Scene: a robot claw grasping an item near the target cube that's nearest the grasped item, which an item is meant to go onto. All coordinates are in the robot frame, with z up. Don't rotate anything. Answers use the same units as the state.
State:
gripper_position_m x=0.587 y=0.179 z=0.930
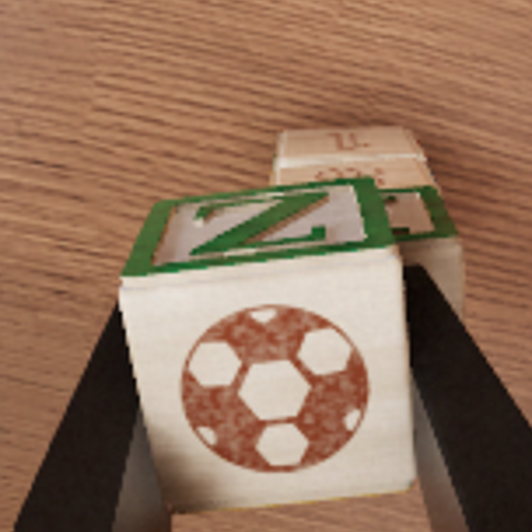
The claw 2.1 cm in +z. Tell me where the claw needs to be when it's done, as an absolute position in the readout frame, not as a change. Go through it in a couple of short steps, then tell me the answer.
Now at x=0.587 y=0.179 z=0.930
Move by x=0.000 y=0.000 z=0.021
x: 0.587 + 0.000 = 0.587
y: 0.179 + 0.000 = 0.179
z: 0.930 + 0.021 = 0.951
Answer: x=0.587 y=0.179 z=0.951
